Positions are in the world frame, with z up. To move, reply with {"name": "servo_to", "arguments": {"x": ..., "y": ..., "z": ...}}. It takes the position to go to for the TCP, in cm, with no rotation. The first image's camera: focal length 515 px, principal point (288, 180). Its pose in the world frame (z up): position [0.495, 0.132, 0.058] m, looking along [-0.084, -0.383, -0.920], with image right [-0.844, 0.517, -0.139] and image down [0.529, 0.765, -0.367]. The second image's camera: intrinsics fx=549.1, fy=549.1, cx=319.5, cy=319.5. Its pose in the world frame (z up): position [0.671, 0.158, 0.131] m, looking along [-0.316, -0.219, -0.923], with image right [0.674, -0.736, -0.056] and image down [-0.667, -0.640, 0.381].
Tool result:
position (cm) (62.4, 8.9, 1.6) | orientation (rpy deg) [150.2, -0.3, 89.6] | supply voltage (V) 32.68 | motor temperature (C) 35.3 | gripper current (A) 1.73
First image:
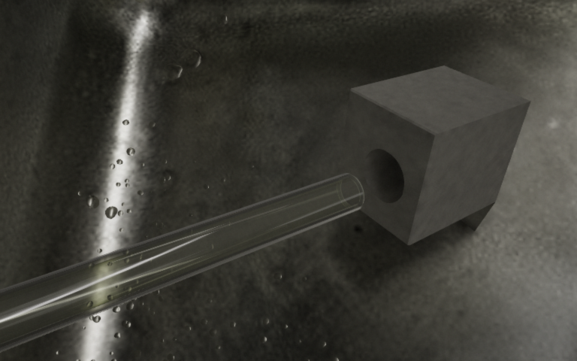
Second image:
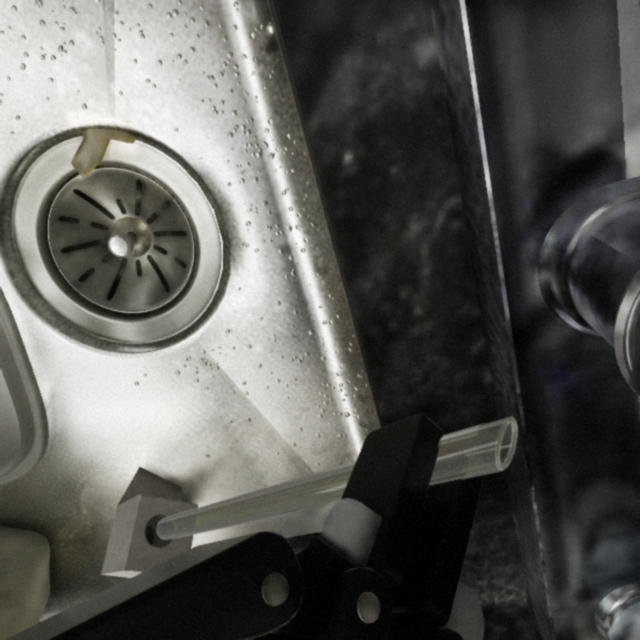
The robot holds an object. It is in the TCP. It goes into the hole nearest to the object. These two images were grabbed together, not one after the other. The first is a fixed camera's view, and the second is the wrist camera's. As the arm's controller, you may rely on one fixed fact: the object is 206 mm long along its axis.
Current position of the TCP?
(62.4, 8.9, 1.6)
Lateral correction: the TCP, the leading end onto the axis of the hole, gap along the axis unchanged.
{"name": "servo_to", "arguments": {"x": 62.5, "y": 8.8, "z": 1.5}}
